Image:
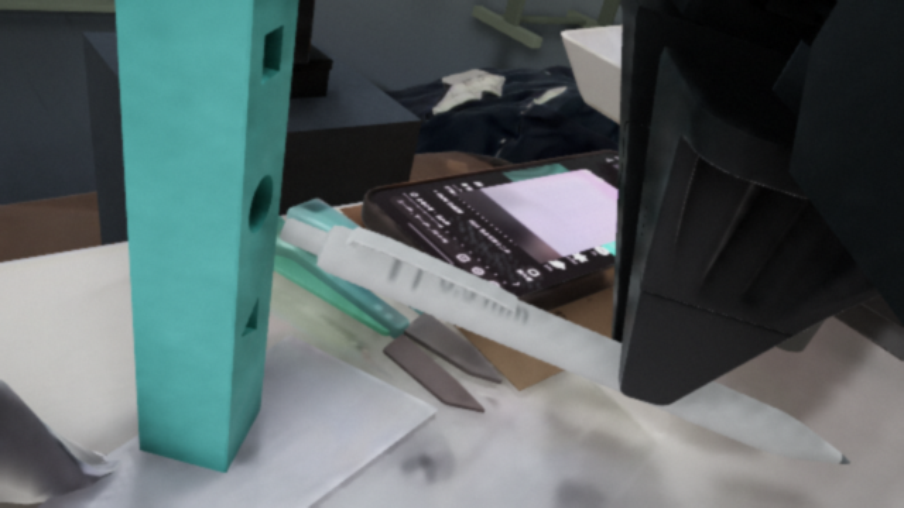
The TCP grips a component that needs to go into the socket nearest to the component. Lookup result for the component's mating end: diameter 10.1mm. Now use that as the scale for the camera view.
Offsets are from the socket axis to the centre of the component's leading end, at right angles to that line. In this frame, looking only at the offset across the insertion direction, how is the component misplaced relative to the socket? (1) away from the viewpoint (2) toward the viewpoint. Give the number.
1
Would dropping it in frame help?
No
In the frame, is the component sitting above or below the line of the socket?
Below
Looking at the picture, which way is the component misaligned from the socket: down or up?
Down
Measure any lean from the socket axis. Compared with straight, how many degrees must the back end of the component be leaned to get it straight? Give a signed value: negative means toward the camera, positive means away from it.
-9°
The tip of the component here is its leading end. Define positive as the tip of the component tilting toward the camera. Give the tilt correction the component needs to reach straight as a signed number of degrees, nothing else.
-9
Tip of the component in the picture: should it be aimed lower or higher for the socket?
lower
